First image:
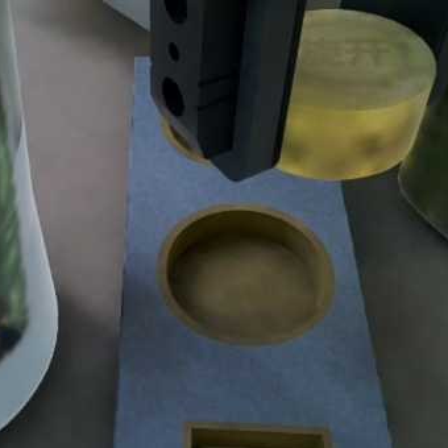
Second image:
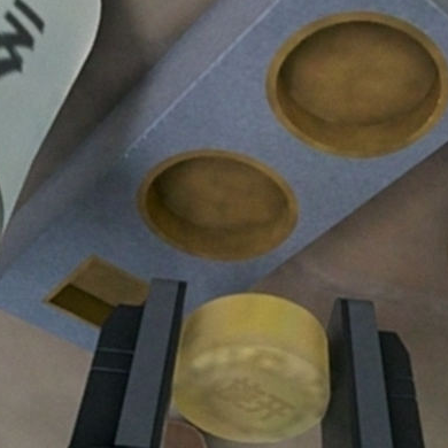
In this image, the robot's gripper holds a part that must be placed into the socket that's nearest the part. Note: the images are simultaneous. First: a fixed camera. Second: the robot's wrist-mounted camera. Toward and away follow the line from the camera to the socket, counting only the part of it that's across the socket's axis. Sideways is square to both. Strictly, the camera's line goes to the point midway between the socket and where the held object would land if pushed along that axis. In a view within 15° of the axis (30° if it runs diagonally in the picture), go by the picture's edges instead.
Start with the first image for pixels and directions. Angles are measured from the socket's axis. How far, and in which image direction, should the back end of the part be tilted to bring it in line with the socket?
3° to the right
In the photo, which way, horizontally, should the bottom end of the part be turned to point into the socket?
Left
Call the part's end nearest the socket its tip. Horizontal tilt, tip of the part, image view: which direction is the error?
Right
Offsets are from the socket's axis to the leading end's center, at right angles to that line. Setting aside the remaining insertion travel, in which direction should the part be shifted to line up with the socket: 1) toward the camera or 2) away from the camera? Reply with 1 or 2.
1
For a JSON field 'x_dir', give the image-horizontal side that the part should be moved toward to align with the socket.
left
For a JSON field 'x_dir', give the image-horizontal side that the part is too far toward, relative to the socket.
right
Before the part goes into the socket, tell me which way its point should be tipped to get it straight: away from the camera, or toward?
Away
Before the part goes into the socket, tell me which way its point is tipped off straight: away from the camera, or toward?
Toward
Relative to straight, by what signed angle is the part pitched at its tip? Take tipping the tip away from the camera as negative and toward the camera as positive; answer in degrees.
+3°
